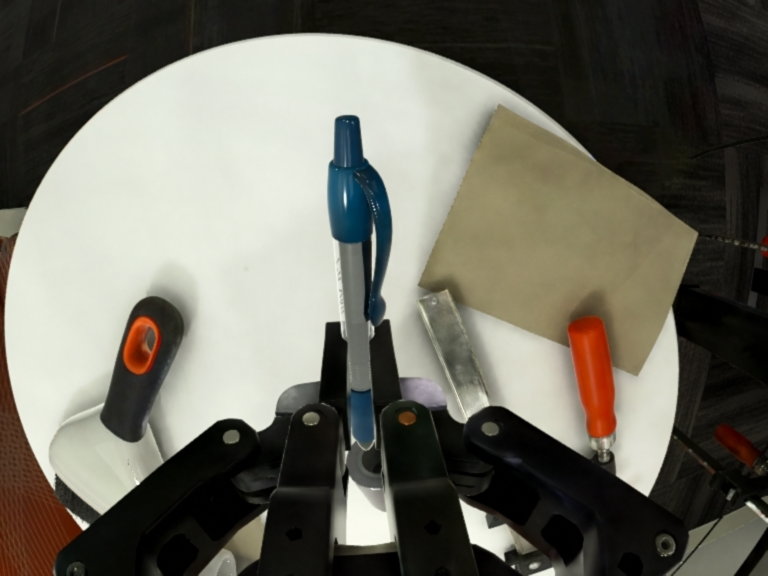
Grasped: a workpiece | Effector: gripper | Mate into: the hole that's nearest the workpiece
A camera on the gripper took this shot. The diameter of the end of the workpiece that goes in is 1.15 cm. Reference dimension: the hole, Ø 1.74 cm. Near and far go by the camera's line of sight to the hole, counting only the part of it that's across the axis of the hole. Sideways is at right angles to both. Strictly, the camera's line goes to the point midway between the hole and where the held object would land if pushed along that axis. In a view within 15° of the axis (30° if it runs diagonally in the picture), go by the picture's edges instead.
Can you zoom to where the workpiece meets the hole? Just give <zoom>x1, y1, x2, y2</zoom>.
<zoom>310, 380, 430, 500</zoom>
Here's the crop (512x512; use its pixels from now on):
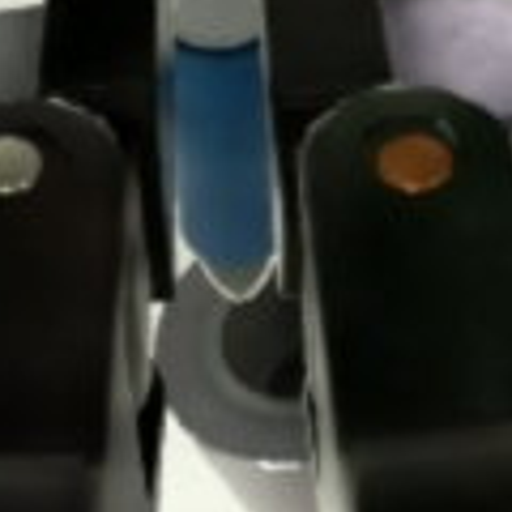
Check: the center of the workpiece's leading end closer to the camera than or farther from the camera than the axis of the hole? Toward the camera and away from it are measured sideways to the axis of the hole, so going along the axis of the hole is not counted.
Farther
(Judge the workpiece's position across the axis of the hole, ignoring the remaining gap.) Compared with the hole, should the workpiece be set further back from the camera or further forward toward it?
Further forward
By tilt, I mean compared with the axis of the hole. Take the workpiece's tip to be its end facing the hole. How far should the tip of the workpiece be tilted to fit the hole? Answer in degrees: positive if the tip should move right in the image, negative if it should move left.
+11°
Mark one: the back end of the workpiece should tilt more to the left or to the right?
left
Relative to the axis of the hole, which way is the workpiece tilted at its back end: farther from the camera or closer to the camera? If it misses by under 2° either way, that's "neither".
Closer
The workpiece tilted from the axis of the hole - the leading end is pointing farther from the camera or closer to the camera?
Farther
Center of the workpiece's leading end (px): (239, 284)
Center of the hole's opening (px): (295, 330)
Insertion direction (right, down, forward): [0.23, 0.78, 0.58]
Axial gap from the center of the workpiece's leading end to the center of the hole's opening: 8.1 mm
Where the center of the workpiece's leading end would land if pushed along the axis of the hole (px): (259, 318)
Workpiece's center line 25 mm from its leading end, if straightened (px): (171, 161)
